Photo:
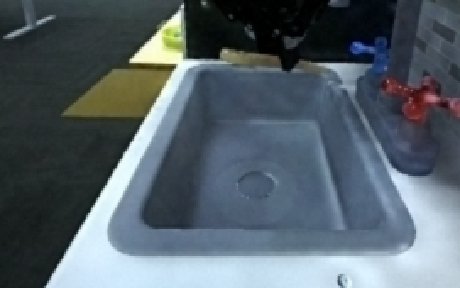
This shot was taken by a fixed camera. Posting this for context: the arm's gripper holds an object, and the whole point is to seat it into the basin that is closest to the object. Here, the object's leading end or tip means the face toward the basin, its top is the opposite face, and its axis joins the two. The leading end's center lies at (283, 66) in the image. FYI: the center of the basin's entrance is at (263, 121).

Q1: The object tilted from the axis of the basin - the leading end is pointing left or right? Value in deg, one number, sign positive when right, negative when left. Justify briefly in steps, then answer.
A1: Leading end at (283, 66)
10 mm back along its center line: (285, 56)
If it were straight, that would be at (283, 56)
The difference has a component of 2.2 px right
At about 1.09 px/mm, that's 2.2 / 1.09 = 2.0 mm
Its top leans asin(2.0 / 10) = 12° that way, so its leading end points left
Answer: -12
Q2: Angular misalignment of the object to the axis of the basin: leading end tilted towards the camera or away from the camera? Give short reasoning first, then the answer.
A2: If it were straight, the object would be seen about 66° from end-on
It's seen about 84° from end-on
Its top leans 84 - 66 = 18° away from the camera, so its leading end points towards the camera
Answer: towards
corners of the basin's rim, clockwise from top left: (198, 68), (325, 71), (395, 230), (129, 230)
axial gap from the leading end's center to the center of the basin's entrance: 46.8 mm
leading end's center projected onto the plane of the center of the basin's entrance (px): (280, 110)
